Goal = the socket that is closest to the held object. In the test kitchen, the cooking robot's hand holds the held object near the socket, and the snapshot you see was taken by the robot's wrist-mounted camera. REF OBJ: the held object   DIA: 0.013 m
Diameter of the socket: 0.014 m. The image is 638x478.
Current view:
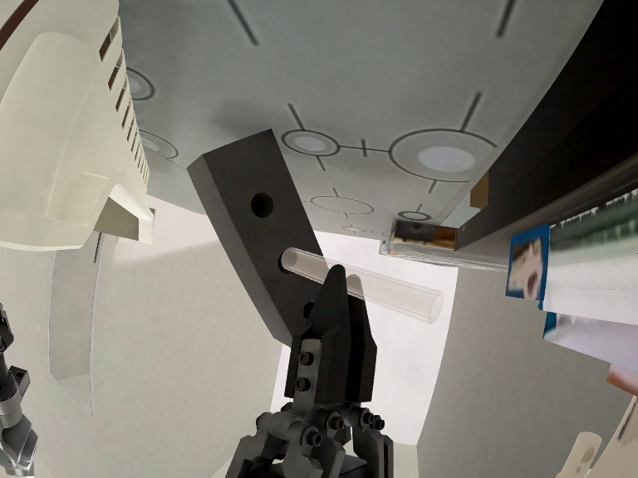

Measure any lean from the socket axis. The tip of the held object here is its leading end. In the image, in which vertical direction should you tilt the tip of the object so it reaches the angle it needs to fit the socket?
Down
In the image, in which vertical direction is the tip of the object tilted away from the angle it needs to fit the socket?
Up
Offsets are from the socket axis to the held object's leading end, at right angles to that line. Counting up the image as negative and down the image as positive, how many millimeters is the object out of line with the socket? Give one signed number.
-2 mm
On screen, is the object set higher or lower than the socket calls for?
higher
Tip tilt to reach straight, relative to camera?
5.2° away from the camera.
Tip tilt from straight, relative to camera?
5.2° toward the camera.
